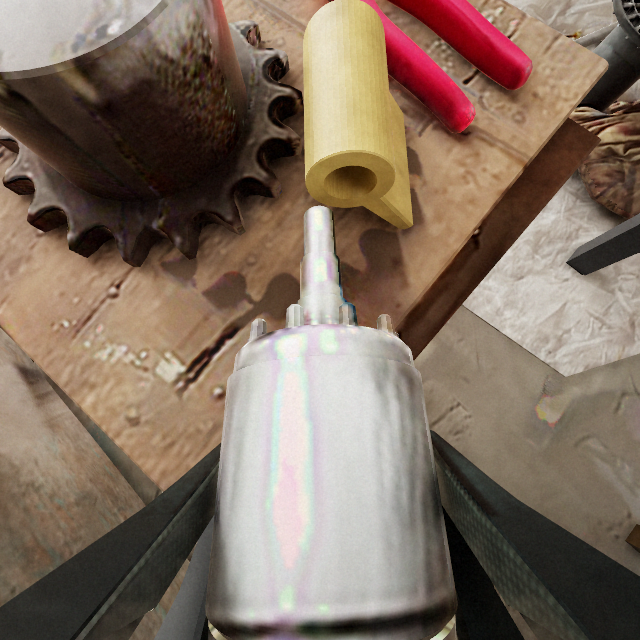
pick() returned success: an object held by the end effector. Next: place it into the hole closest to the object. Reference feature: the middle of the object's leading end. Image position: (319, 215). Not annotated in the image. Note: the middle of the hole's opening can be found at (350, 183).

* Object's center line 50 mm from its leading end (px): (323, 341)
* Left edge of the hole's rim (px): (323, 185)
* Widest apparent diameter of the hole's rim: 54 px
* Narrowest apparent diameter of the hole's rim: 33 px
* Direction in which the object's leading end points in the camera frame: [-0.03, -0.91, 0.42]
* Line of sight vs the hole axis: 56°
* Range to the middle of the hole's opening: 12.6 cm
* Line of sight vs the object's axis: 47°
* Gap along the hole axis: 9.8 mm
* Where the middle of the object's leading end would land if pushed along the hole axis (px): (318, 191)
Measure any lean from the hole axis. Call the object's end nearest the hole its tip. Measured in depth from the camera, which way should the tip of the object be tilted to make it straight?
Toward the camera
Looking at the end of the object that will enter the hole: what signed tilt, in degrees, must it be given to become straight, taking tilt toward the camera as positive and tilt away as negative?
13°
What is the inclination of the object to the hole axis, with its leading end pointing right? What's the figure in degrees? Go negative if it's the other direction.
-1
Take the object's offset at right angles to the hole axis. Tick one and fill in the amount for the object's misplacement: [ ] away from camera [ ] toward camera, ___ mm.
Away from camera, 3.7 mm
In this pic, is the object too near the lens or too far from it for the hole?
Too far
